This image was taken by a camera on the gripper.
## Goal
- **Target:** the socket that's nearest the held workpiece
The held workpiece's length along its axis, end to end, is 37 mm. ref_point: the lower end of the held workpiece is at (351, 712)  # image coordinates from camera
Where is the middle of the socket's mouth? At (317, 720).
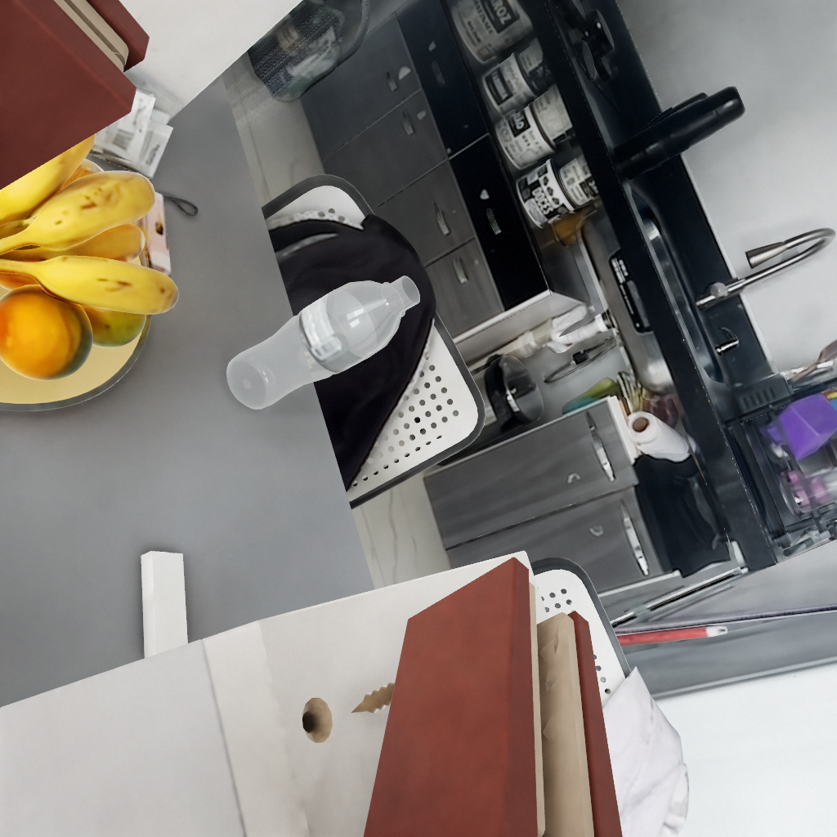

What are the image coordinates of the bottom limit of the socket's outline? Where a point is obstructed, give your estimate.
(320, 739)

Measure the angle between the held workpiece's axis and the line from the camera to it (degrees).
51 deg

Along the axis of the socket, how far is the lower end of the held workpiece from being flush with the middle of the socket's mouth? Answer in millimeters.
5.8 mm

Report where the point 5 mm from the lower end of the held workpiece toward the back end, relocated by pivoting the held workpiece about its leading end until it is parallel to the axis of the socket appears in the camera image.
(372, 707)

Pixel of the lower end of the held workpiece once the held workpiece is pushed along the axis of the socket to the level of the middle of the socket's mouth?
(327, 718)

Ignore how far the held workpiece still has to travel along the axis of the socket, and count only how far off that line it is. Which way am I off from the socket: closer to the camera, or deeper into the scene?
Deeper into the scene.

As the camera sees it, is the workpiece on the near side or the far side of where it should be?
the far side

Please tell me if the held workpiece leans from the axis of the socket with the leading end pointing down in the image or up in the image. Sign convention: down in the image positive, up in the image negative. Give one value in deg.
+10
